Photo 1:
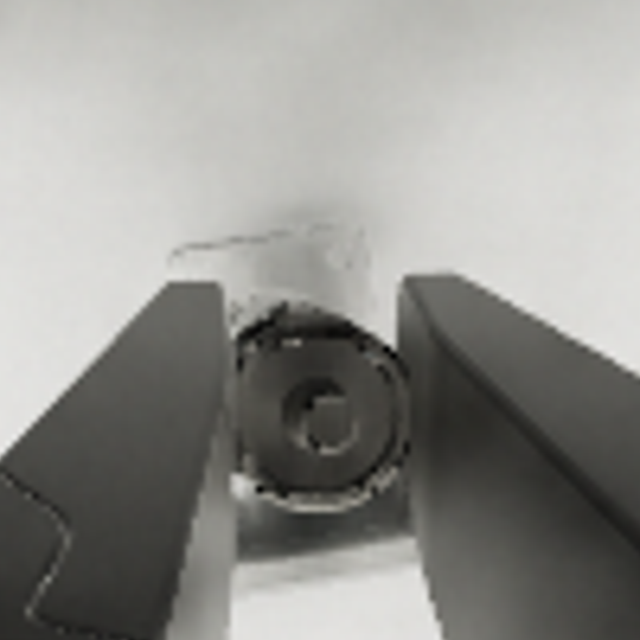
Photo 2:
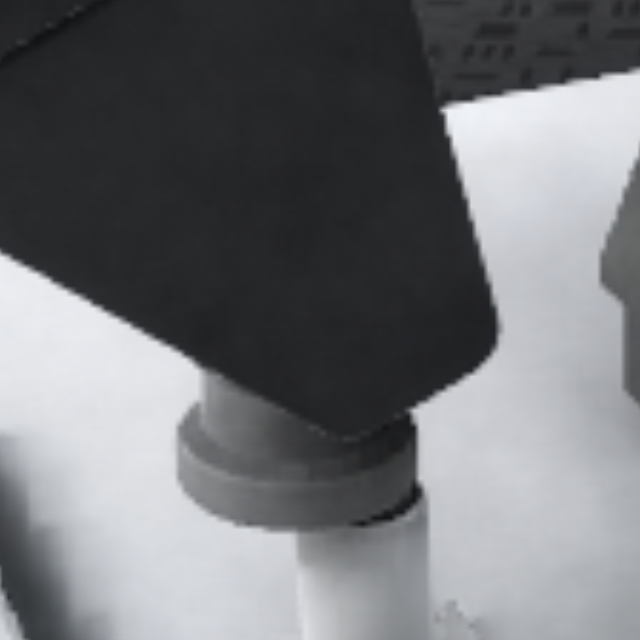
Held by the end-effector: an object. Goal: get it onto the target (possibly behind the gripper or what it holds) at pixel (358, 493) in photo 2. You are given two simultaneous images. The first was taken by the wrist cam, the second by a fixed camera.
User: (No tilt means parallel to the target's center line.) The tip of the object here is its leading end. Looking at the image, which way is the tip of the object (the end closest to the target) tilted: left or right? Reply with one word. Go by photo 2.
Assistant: left
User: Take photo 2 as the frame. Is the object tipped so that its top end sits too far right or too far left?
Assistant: right
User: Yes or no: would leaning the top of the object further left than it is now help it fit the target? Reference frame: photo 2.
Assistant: yes
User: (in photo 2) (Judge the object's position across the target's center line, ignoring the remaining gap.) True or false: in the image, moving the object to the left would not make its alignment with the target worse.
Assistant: False
